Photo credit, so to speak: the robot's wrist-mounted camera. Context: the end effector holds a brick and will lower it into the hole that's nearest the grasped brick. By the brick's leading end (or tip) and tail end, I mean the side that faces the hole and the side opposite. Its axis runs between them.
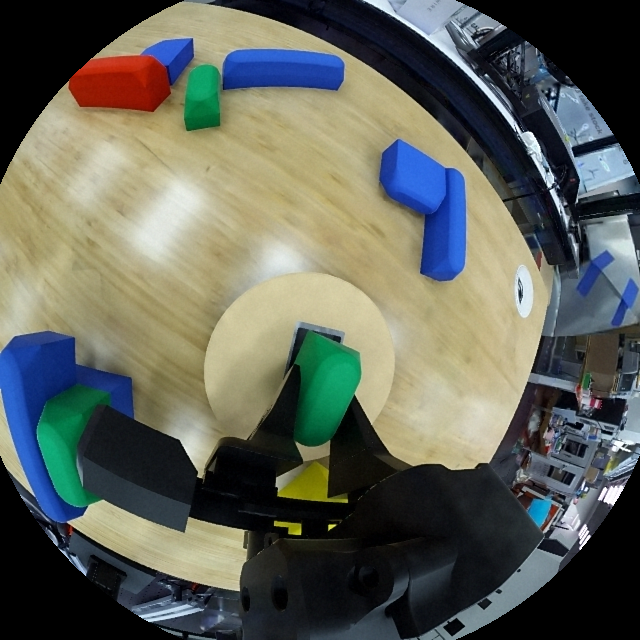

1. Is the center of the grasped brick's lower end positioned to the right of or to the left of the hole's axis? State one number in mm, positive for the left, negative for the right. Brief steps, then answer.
Leading end at (310, 381), hole at (309, 376)
Gap along the axis ≈ 8.3 mm
Pushed straight in, it lands at (307, 378)
Its miss has a component of 3.0 px to the left
Scale that way ≈ 1.36 px/mm
Offset = 3.0 / 1.36 = 2.2 mm
Answer: 2.2
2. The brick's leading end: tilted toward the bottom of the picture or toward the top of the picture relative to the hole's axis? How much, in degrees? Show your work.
Leading end at (310, 381)
30 mm back along its center line: (324, 399)
If it were straight, that would be at (325, 397)
The difference has a component of 1.5 px toward the bottom of the picture
At about 1.61 px/mm, that's 1.5 / 1.61 = 0.9 mm
Its tail end leans asin(0.9 / 30) = 2° that way, so its leading end points toward the top of the picture
Answer: 2° up
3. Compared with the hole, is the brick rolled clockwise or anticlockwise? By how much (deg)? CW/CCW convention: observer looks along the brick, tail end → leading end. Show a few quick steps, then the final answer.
Across its leading end, its midline runs from (292, 421) to (329, 338)
Matched to the hole, that would run from (299, 422) to (321, 336)
So it's rolled about 10° clockwise
Answer: 10° clockwise
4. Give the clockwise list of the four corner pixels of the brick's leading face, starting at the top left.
(308, 329), (348, 347), (312, 426), (271, 415)
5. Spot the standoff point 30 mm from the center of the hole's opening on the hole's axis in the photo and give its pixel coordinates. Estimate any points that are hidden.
(324, 390)
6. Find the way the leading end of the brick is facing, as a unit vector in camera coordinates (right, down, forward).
[-0.29, -0.09, 0.95]
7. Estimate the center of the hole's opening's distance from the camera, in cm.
17.2 cm
